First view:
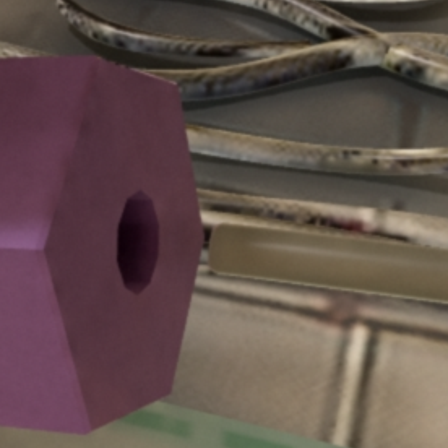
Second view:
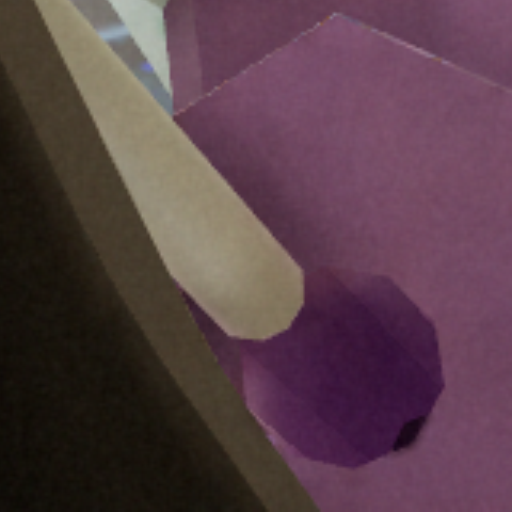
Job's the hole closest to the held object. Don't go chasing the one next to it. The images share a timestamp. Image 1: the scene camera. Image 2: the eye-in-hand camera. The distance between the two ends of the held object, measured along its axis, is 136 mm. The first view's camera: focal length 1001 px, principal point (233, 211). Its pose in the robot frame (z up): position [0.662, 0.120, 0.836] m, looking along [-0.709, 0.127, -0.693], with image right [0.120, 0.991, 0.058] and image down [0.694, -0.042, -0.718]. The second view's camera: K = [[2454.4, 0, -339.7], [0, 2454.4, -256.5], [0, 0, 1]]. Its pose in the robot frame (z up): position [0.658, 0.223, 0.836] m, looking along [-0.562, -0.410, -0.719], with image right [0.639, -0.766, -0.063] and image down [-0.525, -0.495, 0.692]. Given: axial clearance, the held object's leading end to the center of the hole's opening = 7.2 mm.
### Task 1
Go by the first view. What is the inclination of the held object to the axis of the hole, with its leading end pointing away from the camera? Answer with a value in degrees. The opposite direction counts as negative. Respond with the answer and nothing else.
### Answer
-11
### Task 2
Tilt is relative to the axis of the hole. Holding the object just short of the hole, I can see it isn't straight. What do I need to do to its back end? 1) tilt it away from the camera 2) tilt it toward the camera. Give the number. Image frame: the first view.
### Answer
2
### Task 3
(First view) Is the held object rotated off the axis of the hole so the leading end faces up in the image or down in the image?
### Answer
up
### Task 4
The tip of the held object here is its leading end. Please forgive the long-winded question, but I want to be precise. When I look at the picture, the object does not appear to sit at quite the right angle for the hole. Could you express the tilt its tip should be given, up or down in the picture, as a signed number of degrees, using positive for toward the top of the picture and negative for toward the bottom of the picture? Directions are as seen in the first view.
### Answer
-5°
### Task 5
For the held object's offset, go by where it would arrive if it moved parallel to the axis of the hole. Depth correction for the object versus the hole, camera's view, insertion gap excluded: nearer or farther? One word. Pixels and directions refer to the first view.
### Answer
nearer
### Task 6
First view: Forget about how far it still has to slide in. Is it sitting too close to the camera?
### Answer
No
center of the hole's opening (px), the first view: (138, 242)
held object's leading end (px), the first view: (212, 246)
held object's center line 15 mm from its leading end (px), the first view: (354, 264)
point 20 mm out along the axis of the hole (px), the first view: (325, 249)
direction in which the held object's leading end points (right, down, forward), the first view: [-0.98, -0.12, 0.13]
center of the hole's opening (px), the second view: (339, 365)
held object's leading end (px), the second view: (262, 300)
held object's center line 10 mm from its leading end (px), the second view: (182, 211)
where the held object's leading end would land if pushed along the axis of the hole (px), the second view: (301, 338)
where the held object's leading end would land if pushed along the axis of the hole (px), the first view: (148, 244)
